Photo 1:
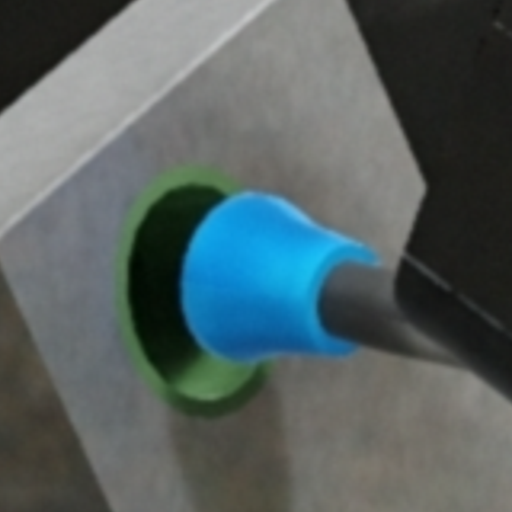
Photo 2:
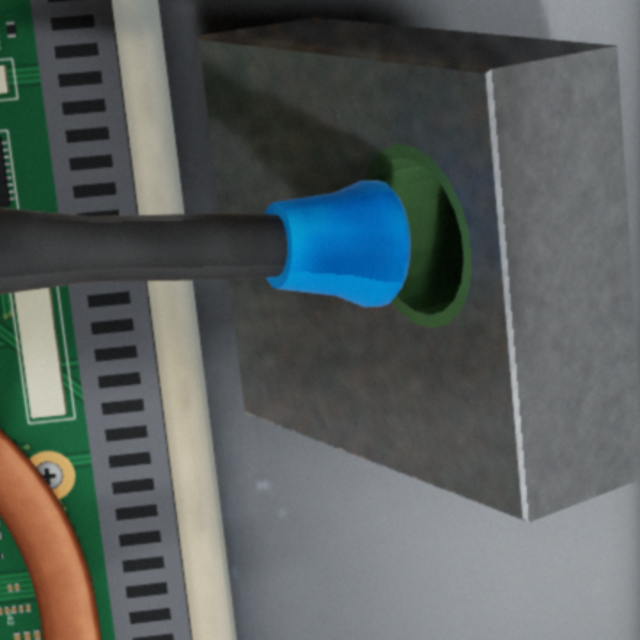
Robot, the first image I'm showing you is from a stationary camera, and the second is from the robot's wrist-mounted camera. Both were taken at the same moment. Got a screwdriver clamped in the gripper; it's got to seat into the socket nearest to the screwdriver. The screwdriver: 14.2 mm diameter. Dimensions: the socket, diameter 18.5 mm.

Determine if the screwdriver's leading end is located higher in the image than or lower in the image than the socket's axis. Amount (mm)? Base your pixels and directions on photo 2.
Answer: 0.0 mm

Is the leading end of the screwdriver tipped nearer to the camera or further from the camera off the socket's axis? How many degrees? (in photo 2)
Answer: 8 deg nearer

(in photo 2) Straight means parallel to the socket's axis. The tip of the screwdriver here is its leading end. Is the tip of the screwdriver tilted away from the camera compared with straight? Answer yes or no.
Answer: no

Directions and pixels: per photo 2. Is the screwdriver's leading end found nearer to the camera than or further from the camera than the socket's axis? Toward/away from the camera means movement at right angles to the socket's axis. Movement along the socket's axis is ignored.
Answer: Nearer

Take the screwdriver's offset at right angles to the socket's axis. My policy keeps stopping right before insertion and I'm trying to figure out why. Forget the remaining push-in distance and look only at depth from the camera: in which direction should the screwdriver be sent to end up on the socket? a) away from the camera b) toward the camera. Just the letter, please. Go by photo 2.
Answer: a
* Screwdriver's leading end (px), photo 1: (233, 274)
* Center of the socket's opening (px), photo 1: (201, 291)
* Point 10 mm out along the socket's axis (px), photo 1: (288, 282)
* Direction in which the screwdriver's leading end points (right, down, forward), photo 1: [-0.70, -0.16, 0.69]
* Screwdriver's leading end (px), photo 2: (387, 243)
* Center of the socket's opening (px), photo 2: (414, 236)
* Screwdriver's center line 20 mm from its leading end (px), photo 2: (219, 246)
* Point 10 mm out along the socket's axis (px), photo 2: (343, 254)
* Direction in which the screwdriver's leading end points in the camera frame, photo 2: [0.85, -0.04, 0.53]
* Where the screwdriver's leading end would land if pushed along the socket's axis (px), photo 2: (422, 234)
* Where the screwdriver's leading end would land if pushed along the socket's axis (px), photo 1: (191, 278)

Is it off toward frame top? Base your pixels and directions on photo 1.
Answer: Yes

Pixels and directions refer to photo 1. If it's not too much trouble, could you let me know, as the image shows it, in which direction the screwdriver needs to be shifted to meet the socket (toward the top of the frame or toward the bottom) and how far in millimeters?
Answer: Toward the bottom of the frame, 1.2 mm
